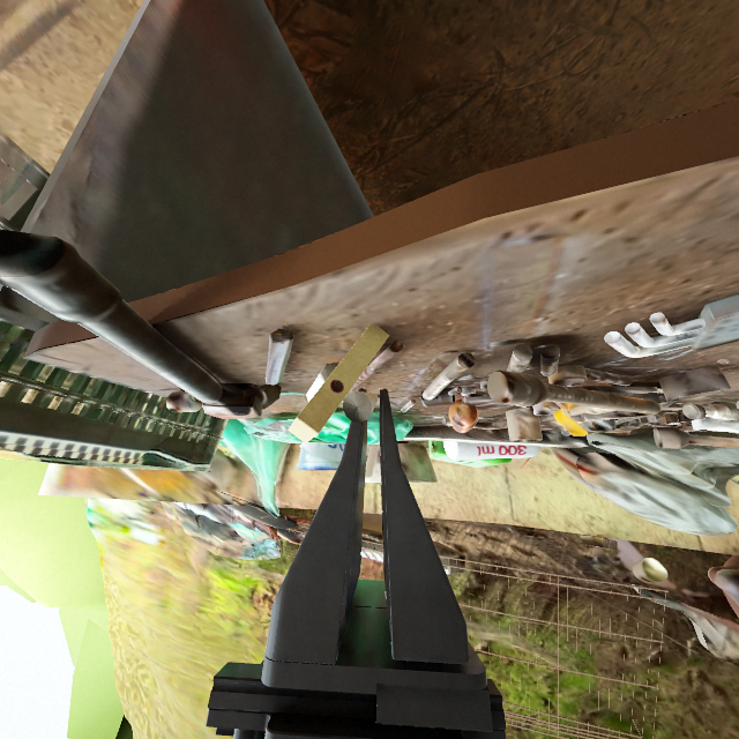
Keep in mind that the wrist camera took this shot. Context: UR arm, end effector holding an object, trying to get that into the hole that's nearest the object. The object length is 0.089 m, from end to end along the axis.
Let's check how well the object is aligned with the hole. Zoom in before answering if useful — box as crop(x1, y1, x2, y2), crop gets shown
crop(300, 340, 430, 470)
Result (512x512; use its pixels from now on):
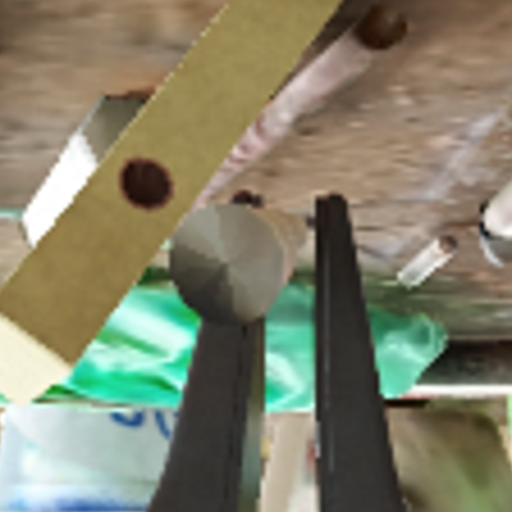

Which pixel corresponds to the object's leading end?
(286, 233)

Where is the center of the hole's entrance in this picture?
(145, 183)

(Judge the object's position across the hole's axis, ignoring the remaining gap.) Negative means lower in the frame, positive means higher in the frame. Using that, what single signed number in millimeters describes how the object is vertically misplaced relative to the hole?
-8.2 mm

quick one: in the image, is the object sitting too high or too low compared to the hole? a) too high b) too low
b

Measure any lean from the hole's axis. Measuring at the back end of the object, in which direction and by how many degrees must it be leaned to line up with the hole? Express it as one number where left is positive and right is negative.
-22.1°

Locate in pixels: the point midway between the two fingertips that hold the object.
(293, 213)

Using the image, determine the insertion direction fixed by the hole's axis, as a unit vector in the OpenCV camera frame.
[-0.35, 0.33, 0.88]

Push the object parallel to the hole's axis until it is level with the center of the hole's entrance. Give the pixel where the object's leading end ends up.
(256, 253)

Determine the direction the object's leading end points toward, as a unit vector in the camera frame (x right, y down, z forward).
[0.04, 0.09, 1.00]

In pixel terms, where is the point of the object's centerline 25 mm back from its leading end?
(278, 236)

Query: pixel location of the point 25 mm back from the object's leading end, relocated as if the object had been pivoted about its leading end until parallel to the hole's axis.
(371, 175)

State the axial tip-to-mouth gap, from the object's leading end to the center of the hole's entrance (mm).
11.2 mm

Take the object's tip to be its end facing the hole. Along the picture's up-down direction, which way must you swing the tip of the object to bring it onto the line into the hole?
Downward
